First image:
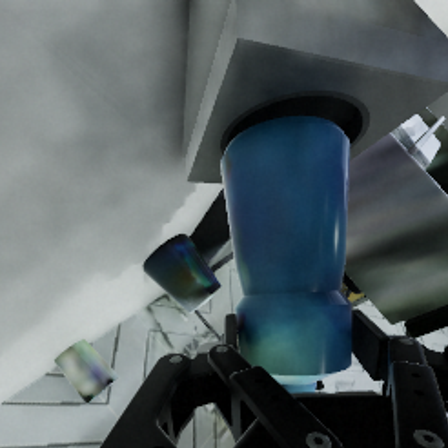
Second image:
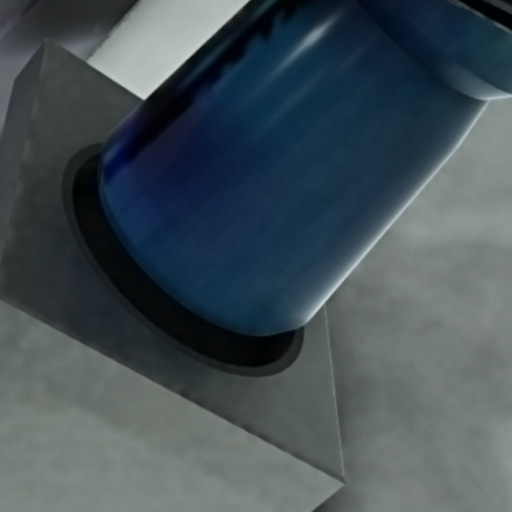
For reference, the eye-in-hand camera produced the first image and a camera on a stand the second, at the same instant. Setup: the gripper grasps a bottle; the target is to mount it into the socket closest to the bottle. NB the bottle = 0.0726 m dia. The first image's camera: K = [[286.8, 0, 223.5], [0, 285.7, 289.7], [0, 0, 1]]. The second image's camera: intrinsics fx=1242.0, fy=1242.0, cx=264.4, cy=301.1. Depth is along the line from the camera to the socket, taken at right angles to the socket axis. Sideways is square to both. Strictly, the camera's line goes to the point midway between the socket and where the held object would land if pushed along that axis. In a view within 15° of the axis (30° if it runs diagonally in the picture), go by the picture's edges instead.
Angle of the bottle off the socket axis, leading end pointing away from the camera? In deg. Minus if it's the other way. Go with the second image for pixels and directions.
-0.7
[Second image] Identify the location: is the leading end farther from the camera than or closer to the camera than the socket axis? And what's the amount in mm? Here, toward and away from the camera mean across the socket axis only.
Farther, 7.3 mm
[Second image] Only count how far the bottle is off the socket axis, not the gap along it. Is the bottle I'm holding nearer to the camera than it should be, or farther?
It's farther than it should be.
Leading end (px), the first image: [282, 152]
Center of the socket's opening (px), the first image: [291, 142]
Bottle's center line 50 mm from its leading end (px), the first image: [286, 236]
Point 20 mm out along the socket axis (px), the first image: [293, 177]
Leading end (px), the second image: [200, 237]
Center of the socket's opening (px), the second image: [189, 254]
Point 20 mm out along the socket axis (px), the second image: [235, 206]
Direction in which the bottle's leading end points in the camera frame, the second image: [-0.63, 0.61, 0.47]
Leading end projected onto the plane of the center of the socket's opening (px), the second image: [195, 242]
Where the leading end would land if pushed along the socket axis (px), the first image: [281, 148]
